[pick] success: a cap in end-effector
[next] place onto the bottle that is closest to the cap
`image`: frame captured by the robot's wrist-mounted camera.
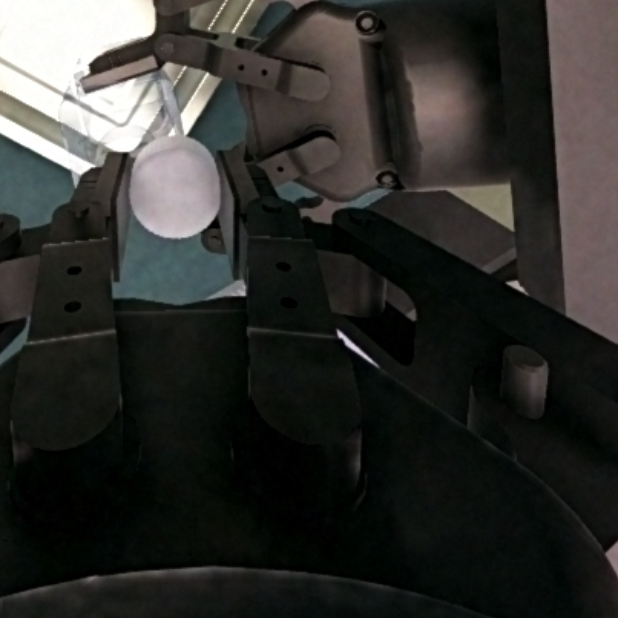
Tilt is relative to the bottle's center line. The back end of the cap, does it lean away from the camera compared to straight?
No
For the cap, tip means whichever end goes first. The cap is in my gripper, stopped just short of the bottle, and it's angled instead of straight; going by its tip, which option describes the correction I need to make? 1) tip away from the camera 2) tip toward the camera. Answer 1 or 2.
2
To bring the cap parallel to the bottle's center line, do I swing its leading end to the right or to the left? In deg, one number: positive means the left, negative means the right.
6
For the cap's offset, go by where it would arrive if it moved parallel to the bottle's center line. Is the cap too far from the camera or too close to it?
Too far from the camera, by 3.7 mm.
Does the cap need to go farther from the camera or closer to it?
Closer to the camera, by 3.7 mm.
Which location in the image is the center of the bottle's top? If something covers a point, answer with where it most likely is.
[127, 152]
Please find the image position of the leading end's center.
[174, 176]
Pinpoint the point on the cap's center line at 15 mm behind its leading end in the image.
[175, 194]
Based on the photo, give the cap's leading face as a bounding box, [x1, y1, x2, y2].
[131, 134, 218, 218]
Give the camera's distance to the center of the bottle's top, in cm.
18.6 cm
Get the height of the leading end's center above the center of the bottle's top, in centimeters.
2.31 cm
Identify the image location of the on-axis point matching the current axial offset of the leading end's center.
[130, 176]
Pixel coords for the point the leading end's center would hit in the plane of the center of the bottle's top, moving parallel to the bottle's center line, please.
[166, 152]
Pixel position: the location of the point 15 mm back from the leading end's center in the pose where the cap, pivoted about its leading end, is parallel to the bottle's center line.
[181, 196]
